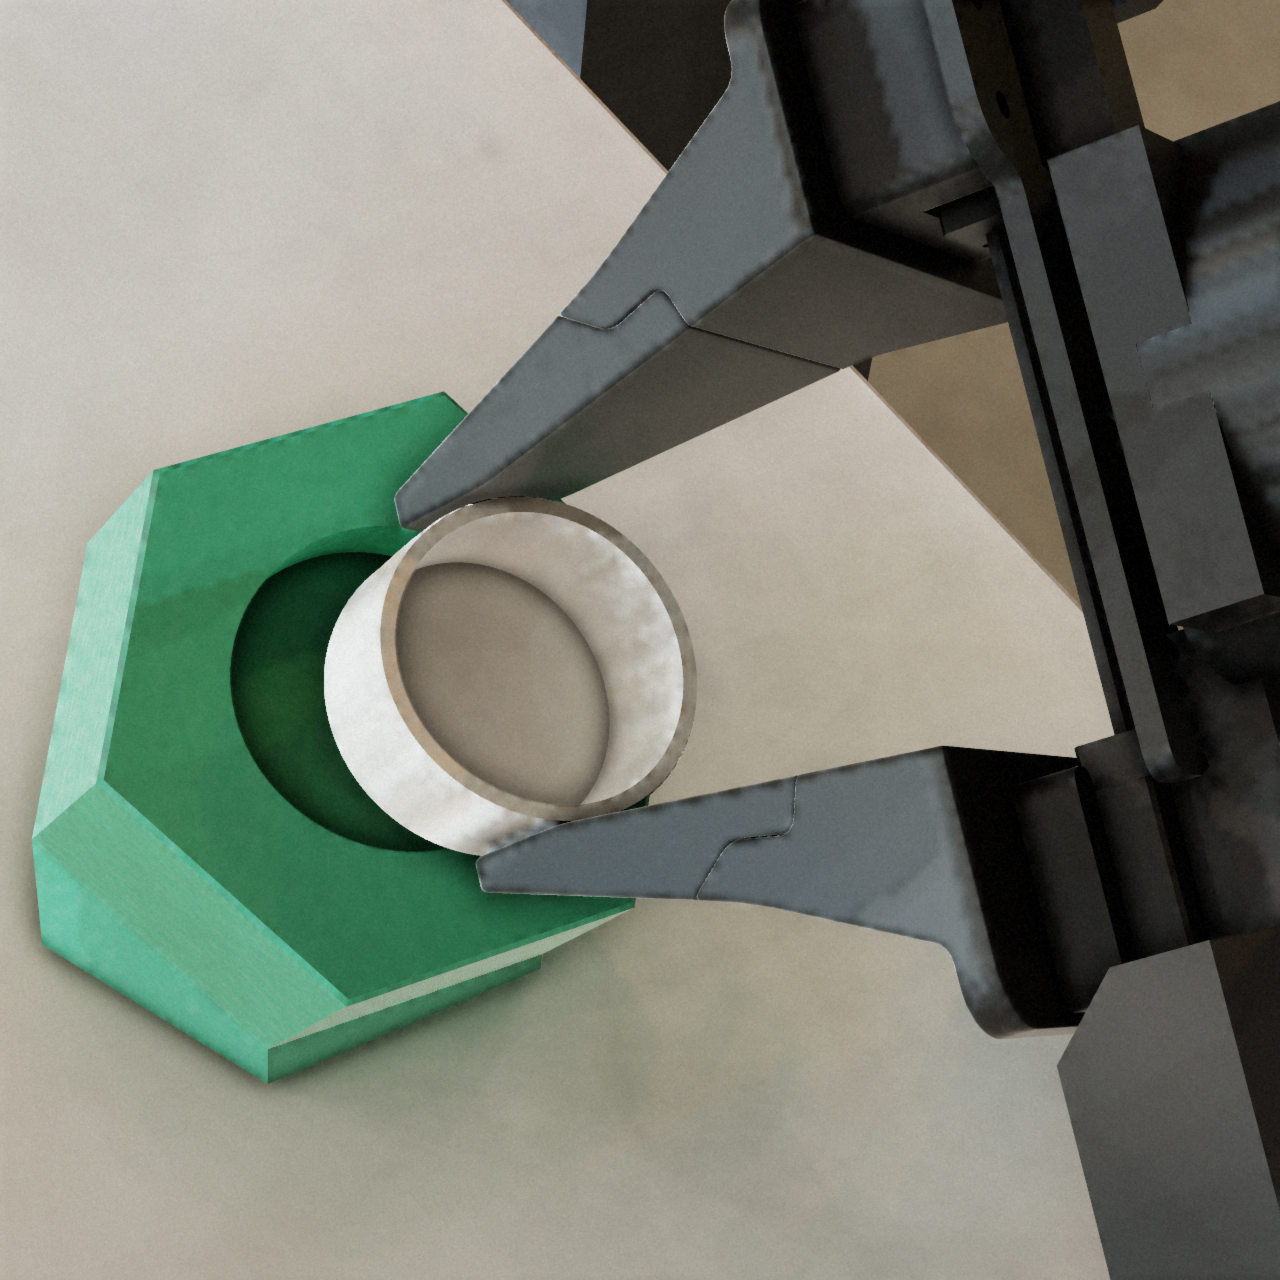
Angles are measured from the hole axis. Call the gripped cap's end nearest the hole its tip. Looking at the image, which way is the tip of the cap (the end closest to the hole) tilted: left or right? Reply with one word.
left
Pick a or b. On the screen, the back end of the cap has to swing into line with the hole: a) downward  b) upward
a
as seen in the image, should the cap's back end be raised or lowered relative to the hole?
it should be lowered.
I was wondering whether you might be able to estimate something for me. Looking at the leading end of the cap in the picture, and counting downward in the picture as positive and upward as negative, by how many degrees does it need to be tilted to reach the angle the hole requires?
-3°
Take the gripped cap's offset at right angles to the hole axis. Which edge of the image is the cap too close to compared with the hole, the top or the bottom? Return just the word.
bottom
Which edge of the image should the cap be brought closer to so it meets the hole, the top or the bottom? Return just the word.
top
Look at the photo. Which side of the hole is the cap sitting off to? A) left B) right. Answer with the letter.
B
